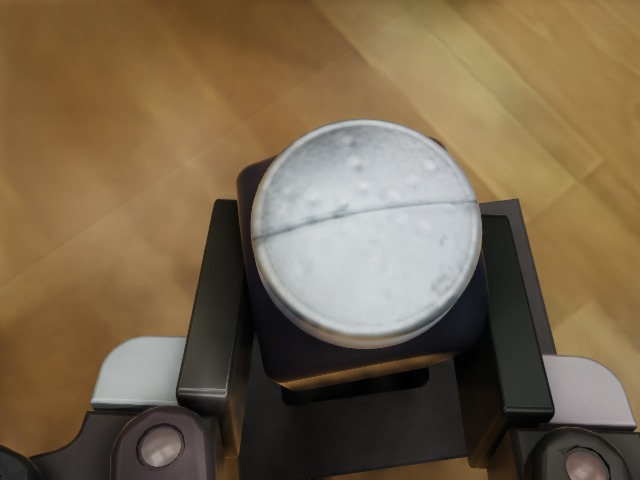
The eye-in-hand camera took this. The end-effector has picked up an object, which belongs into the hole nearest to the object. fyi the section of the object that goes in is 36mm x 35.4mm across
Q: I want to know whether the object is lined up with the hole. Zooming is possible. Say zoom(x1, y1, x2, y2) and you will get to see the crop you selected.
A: zoom(180, 100, 560, 480)
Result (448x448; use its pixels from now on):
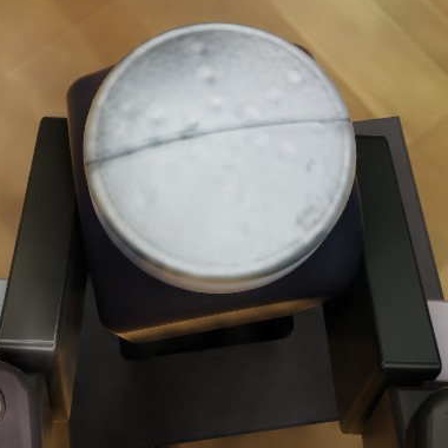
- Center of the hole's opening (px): (192, 259)
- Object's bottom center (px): (197, 242)
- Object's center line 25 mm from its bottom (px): (206, 217)
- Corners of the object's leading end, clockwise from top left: (98, 174), (263, 145), (301, 313), (125, 346)
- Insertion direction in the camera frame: [0.00, 0.29, 0.96]
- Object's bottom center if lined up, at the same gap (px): (194, 249)
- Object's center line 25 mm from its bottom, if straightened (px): (203, 215)
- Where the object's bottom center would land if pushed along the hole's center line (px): (194, 252)
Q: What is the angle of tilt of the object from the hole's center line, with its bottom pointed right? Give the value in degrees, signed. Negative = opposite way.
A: -1
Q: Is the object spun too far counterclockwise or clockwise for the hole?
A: Counterclockwise
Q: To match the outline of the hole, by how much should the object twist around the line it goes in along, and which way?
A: Clockwise, 3°.
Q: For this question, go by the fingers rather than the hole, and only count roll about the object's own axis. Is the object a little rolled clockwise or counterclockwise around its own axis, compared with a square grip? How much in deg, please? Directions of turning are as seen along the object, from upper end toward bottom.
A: Counterclockwise, 13°
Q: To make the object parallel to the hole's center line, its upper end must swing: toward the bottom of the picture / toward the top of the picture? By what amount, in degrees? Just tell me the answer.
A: Up, 1°
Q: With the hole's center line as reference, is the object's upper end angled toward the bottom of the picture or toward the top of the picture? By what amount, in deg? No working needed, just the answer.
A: Down, 1°
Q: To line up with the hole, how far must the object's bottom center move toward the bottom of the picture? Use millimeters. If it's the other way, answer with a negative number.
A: 1.6
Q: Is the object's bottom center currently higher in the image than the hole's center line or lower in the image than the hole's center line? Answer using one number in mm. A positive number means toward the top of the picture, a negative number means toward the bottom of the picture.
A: 1.6
